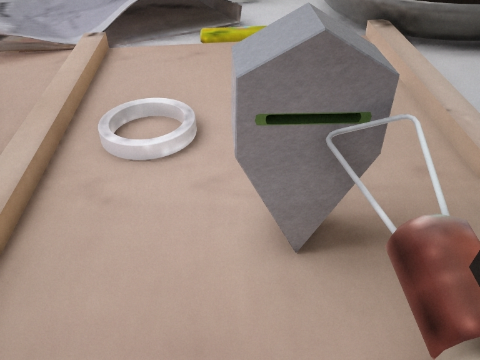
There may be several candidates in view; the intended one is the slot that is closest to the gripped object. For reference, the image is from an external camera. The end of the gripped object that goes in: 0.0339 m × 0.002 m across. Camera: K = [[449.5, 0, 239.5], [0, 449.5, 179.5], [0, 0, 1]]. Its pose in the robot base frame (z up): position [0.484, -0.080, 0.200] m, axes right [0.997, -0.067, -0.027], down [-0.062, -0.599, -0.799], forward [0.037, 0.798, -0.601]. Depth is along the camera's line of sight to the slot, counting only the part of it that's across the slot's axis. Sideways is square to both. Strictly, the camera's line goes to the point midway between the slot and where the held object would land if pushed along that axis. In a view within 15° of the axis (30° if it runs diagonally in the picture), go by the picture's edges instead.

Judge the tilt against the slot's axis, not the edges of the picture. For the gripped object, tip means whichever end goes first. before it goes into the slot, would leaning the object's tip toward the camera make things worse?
yes
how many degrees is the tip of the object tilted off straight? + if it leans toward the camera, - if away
+10°
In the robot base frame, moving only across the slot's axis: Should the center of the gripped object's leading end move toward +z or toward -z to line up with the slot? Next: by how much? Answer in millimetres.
+z, 1.7 mm
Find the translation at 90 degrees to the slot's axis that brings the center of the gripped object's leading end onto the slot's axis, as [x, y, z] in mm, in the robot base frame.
[-20.1, 0.0, 1.7]
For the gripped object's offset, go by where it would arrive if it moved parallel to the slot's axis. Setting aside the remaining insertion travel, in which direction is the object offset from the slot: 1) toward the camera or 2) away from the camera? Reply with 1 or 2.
2
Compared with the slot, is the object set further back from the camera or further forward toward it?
Further back
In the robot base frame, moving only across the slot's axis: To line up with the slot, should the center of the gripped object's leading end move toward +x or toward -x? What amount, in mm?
-x, 20.1 mm
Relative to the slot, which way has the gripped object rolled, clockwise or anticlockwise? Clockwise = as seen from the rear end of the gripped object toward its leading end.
Anticlockwise
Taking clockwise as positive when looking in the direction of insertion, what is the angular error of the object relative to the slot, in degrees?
-13°
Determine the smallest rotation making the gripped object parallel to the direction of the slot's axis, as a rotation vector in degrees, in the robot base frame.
[-10, 0, -3]
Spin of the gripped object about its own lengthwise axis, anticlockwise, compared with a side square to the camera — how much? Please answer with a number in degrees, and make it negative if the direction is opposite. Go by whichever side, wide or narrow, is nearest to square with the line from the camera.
-20
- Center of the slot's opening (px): (313, 118)
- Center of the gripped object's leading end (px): (368, 122)
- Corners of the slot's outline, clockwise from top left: (265, 114), (362, 113), (360, 122), (265, 124)
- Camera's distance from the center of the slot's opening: 17.0 cm
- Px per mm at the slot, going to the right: 2.8
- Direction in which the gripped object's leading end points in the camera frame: [-0.12, -0.72, 0.68]
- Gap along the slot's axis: 2.2 mm
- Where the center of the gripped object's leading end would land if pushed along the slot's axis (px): (366, 119)
